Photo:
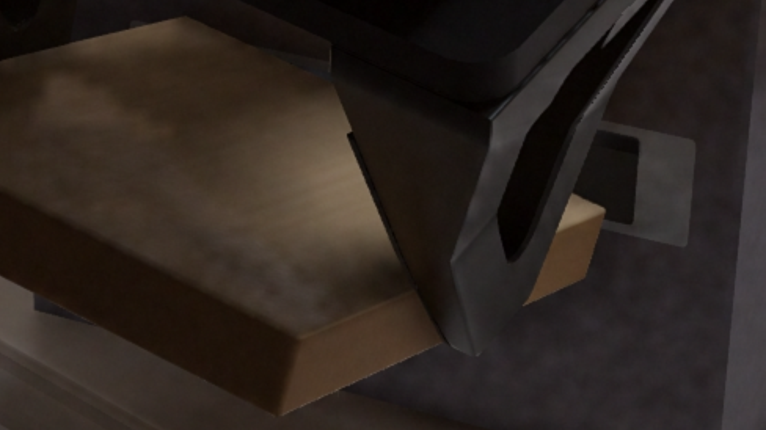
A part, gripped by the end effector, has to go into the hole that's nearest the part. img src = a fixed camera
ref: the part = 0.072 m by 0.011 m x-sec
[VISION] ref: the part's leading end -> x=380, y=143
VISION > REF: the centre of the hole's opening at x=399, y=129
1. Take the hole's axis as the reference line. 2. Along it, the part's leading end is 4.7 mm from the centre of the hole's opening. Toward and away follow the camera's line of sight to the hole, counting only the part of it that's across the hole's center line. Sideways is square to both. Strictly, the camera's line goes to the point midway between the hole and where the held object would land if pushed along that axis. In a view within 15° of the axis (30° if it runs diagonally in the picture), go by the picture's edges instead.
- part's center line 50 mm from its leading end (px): x=183, y=208
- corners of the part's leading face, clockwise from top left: x=185, y=14, x=608, y=207, x=585, y=279, x=167, y=83
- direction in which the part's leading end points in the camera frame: [0.49, -0.21, 0.85]
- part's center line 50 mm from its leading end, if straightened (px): x=197, y=256
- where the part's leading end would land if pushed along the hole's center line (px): x=395, y=134
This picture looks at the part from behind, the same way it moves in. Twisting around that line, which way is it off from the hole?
Clockwise.
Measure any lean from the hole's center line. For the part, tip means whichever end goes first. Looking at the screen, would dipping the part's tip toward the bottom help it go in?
No
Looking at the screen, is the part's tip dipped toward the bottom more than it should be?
Yes
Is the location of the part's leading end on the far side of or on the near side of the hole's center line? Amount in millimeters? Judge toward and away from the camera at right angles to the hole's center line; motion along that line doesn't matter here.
far side, 0.9 mm
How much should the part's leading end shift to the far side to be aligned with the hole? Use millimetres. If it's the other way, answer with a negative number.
-0.9
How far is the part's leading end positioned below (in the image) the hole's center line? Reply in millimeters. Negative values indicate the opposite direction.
0.2
